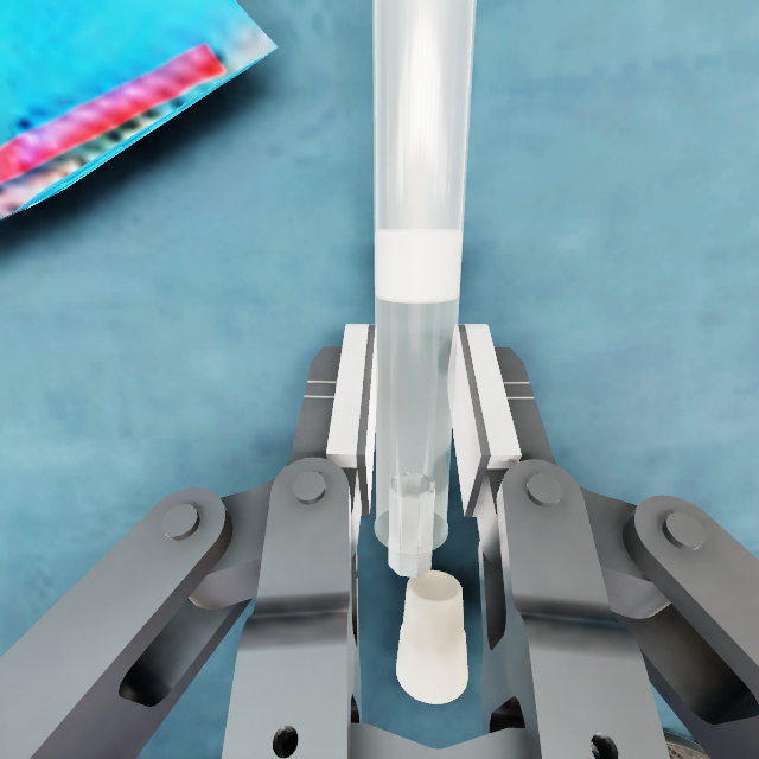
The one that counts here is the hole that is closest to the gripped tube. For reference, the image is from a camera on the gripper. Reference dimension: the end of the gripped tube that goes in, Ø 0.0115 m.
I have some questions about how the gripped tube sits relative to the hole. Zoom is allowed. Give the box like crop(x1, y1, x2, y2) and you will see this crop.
crop(290, 360, 560, 630)
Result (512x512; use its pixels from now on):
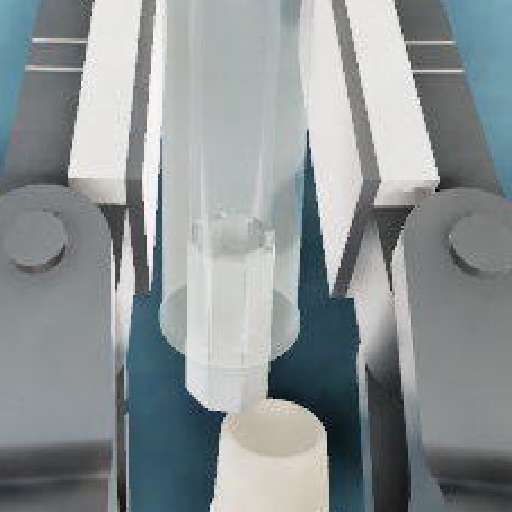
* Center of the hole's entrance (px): (273, 427)
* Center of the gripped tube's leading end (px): (227, 381)
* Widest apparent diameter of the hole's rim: 93 px
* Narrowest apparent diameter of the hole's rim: 57 px
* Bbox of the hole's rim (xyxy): [228, 399, 320, 457]
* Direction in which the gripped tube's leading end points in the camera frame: [0.00, 0.94, 0.33]
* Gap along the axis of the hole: 4.0 mm
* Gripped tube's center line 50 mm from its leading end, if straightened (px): (235, 41)
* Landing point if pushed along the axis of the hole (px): (227, 406)

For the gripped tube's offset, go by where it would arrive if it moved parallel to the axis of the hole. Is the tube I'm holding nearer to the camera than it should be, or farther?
It's farther than it should be.

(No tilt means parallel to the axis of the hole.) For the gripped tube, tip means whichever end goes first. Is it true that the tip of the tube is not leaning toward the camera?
Yes

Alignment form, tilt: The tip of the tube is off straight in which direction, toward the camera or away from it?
The tip is off straight by 10° away from the camera.

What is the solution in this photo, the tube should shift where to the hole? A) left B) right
B

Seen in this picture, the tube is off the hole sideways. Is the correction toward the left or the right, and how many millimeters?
Toward the right, 6.6 mm
